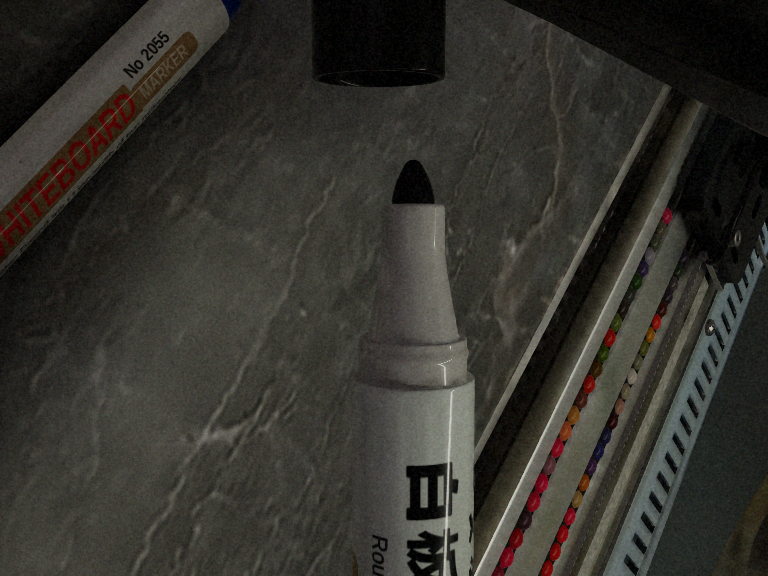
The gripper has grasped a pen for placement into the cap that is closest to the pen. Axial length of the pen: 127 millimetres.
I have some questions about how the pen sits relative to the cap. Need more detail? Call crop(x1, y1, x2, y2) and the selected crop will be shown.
crop(210, 20, 610, 420)
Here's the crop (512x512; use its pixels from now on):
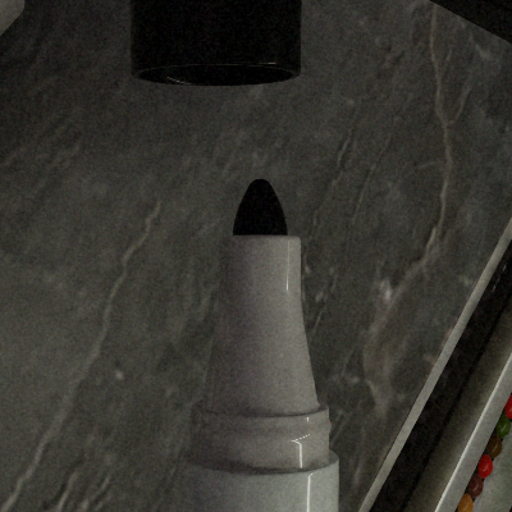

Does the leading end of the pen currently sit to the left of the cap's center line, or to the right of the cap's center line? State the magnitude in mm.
right, 3.7 mm

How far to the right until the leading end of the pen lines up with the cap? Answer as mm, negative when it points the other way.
-3.7

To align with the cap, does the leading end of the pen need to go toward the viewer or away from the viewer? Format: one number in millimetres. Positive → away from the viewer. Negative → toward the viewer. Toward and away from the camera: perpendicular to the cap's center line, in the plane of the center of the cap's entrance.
0.0

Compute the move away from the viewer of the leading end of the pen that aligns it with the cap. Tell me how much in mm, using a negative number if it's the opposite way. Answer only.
0.0

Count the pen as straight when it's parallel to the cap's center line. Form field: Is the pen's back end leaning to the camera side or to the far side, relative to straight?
The back end leans 4° to the camera side.

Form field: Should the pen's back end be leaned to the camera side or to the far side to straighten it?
The back end should be leaned 4° to the far side.
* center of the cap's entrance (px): (215, 76)
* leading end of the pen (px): (260, 178)
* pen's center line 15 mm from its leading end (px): (259, 355)
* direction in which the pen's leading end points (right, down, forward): [0.00, -1.00, -0.10]
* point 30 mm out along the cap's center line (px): (216, 427)
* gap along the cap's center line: 8.4 mm
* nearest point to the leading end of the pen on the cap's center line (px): (216, 178)
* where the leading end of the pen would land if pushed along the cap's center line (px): (260, 75)
